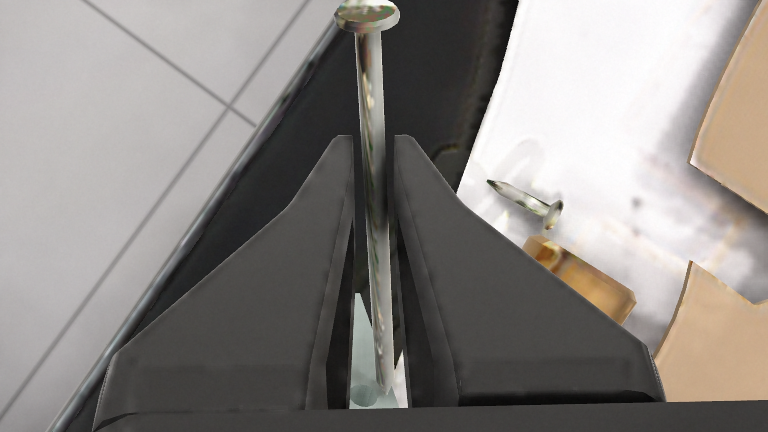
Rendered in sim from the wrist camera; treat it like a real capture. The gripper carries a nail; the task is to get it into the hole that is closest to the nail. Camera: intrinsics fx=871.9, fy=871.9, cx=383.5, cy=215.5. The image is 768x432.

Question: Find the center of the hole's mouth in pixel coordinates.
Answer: [363, 395]

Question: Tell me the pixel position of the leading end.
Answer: [385, 393]

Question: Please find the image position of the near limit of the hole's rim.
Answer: [359, 406]

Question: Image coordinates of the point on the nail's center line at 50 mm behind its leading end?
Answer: [376, 207]

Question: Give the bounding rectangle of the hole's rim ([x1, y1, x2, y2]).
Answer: [348, 384, 377, 407]

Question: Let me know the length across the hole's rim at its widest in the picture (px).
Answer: 29 px

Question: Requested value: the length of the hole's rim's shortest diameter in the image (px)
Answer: 22 px

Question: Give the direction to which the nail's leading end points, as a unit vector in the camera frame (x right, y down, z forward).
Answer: [0.03, 0.79, 0.62]

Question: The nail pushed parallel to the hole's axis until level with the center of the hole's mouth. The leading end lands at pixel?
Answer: [385, 395]

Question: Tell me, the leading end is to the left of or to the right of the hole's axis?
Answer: Right

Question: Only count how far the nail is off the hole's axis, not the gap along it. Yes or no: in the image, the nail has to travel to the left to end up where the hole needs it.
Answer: Yes

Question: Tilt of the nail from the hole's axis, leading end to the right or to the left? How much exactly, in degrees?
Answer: Right, 14°

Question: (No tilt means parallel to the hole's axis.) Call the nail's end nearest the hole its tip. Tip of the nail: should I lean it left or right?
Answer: Left.

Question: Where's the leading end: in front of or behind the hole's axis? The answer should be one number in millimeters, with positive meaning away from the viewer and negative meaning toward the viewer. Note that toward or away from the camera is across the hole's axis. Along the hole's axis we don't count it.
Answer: 1.9

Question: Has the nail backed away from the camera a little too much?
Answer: Yes

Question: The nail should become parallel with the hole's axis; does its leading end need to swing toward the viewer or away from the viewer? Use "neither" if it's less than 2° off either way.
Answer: Toward

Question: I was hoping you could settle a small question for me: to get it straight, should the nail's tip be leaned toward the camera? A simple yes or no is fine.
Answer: Yes
